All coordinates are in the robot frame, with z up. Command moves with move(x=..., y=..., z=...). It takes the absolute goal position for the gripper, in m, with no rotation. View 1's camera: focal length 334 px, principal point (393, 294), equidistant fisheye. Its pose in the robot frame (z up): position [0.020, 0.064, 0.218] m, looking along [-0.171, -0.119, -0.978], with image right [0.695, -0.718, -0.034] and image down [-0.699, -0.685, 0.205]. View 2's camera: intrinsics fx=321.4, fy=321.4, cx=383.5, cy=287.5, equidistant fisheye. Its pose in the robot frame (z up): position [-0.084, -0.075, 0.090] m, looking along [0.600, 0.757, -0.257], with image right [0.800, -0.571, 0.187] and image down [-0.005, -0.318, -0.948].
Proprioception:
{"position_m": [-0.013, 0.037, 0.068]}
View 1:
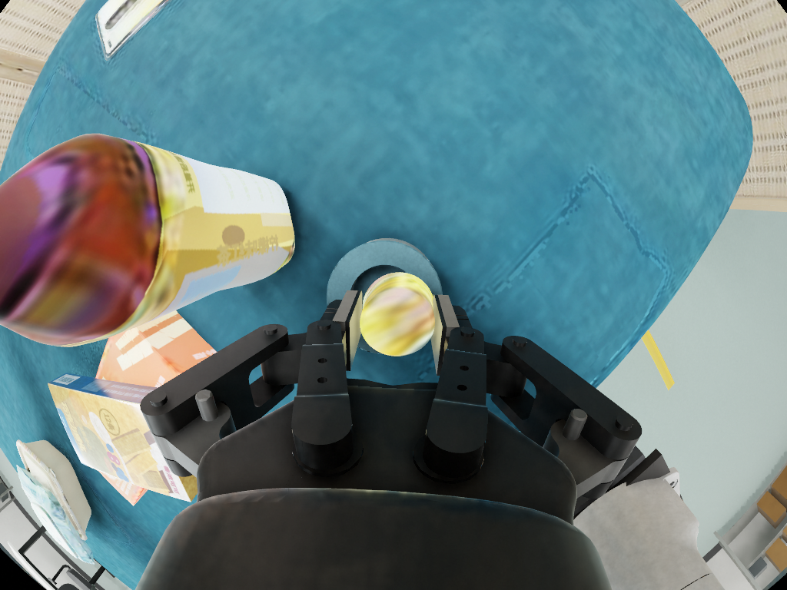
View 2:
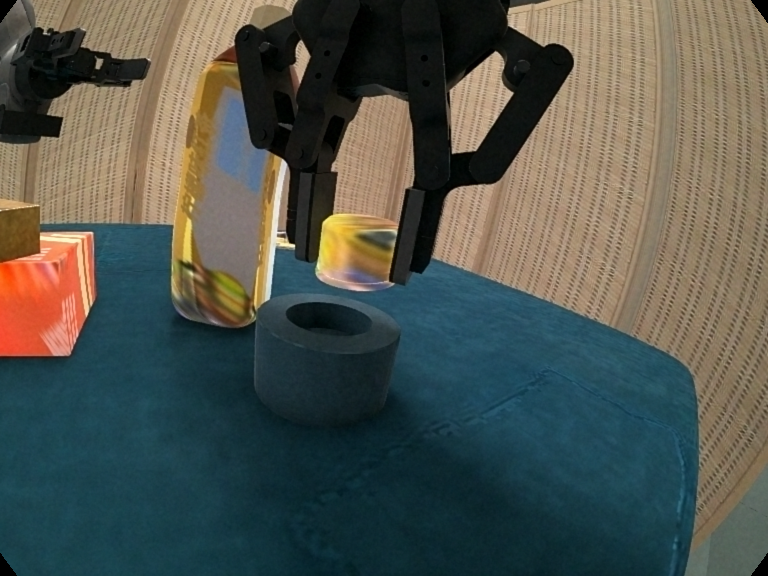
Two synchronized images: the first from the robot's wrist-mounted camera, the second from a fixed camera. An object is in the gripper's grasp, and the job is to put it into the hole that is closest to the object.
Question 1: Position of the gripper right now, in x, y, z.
[-0.013, 0.037, 0.068]
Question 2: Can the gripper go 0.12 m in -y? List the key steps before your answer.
Now at [-0.013, 0.037, 0.068]
Move by [0.000, -0.120, 0.000]
x: -0.013 + 0.000 = -0.013
y: 0.037 - 0.120 = -0.083
z: 0.068 + 0.000 = 0.068
Answer: move(x=-0.013, y=-0.083, z=0.068)
